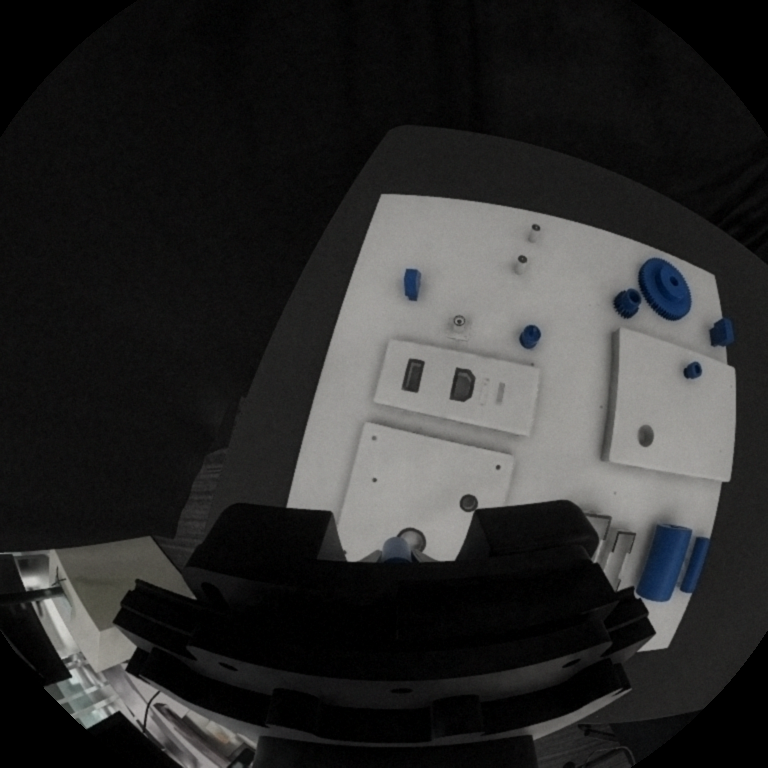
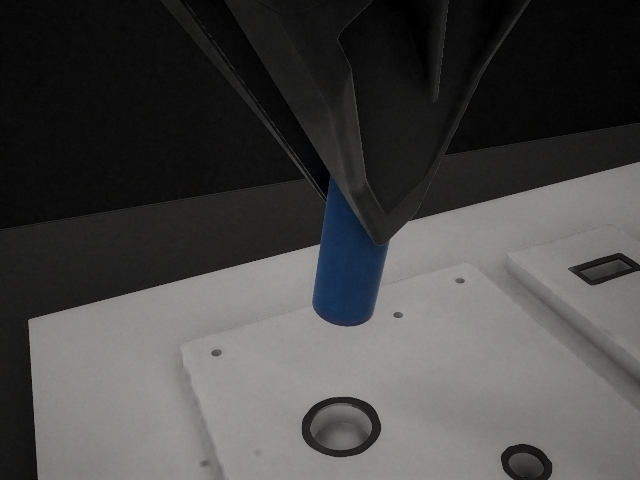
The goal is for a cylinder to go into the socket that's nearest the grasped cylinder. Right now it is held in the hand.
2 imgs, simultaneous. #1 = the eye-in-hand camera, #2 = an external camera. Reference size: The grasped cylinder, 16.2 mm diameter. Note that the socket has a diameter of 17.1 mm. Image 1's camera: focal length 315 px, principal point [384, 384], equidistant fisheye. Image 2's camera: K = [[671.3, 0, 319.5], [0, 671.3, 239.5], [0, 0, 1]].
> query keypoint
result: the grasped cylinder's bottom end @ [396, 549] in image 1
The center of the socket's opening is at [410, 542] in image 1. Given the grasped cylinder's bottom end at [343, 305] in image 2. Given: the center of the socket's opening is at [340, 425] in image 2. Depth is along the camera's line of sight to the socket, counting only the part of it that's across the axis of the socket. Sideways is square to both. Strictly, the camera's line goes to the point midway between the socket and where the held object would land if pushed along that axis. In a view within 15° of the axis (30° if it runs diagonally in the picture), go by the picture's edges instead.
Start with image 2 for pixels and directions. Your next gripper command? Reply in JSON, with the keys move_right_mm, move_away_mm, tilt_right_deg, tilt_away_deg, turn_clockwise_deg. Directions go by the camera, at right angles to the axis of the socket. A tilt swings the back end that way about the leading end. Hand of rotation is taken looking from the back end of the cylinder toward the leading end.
{"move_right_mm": -1.7, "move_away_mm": -7.1, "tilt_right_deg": -9, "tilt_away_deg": 6, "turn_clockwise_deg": 0}
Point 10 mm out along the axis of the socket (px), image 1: [409, 546]
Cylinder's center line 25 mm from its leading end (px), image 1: [396, 559]
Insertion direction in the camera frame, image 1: [0.20, 0.22, 0.96]
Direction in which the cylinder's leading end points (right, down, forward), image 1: [0.03, 0.29, 0.96]
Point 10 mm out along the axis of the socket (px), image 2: [339, 399]
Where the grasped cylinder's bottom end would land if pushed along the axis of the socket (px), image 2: [346, 406]
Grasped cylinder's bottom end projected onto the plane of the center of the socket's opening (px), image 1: [404, 534]
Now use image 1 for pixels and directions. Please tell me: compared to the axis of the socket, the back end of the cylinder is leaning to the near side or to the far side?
Near side
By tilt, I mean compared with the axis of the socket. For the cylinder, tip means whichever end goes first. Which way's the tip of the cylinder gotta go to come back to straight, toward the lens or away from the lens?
Toward
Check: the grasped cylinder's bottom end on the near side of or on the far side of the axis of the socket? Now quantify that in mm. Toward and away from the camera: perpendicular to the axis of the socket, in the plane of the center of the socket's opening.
Near side, 3.2 mm
